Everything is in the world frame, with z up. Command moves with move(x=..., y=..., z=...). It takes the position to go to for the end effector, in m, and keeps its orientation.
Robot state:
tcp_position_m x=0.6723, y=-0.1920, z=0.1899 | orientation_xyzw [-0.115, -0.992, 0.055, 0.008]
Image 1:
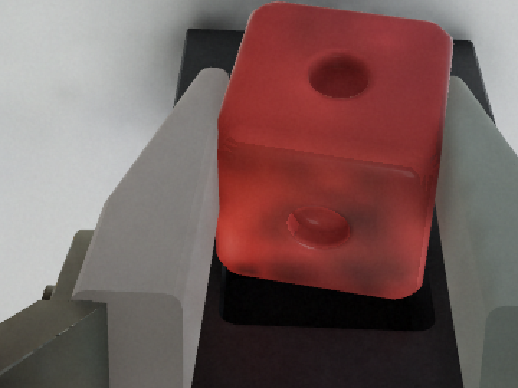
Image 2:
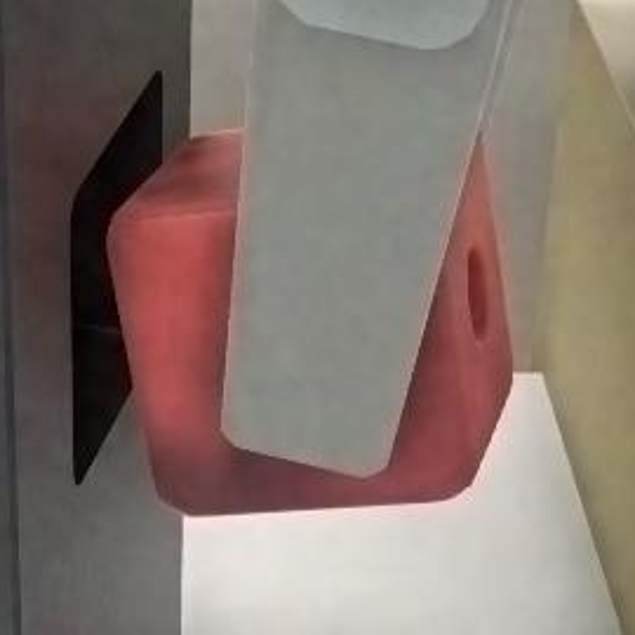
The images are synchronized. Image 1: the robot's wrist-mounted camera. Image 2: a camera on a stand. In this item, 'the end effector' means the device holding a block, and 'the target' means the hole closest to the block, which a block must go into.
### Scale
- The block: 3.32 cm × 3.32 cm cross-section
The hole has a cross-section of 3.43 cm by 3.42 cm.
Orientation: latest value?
[-0.115, -0.992, 0.055, 0.008]
